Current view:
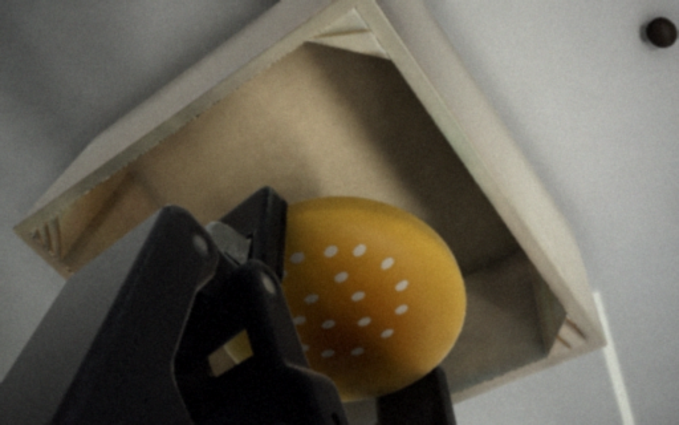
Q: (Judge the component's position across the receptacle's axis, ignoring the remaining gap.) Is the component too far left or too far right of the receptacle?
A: right
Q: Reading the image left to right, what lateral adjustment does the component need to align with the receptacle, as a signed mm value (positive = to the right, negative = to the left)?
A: -9.7 mm
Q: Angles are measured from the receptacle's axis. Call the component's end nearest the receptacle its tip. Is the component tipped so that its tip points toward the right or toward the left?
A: Its tip points toward the left.
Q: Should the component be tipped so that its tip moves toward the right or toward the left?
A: Its tip should move toward the right.
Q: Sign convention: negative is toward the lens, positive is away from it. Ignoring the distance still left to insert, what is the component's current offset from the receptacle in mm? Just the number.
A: -11.6
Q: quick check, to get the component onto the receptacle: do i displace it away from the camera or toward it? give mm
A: away from the camera, 11.6 mm
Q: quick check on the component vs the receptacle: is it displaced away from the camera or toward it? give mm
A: toward the camera, 11.6 mm
